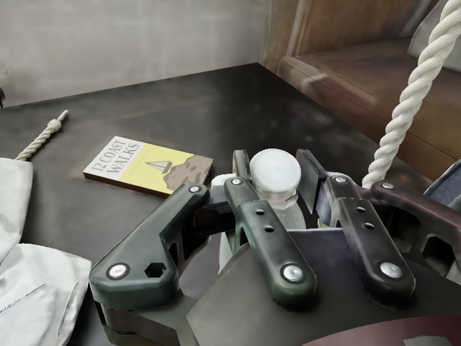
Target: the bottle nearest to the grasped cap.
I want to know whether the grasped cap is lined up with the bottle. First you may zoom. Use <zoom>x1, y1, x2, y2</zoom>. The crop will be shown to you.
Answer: <zoom>210, 140, 310, 240</zoom>
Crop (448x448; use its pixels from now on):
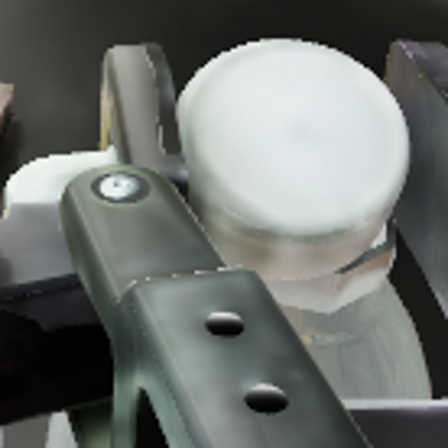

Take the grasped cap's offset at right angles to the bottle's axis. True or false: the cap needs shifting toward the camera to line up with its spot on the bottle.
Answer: False

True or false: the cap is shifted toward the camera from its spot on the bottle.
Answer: True

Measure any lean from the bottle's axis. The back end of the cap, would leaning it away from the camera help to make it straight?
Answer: Yes

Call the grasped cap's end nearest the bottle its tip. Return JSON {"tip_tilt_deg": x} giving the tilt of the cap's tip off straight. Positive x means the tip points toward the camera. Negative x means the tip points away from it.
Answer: {"tip_tilt_deg": -16}
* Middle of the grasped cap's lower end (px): (278, 178)
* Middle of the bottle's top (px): (312, 203)
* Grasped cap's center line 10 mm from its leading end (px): (289, 139)
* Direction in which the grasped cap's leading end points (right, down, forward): [-0.02, 0.51, 0.86]
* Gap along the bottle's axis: 4.6 mm
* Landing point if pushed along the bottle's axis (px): (271, 202)
